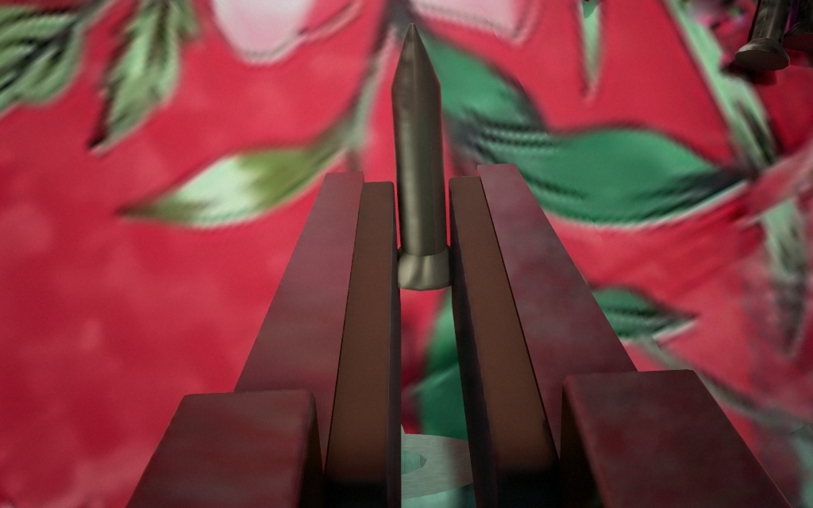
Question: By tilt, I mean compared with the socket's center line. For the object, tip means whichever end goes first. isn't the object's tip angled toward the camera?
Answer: no

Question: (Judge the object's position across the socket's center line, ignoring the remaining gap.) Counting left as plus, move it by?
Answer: 6 mm
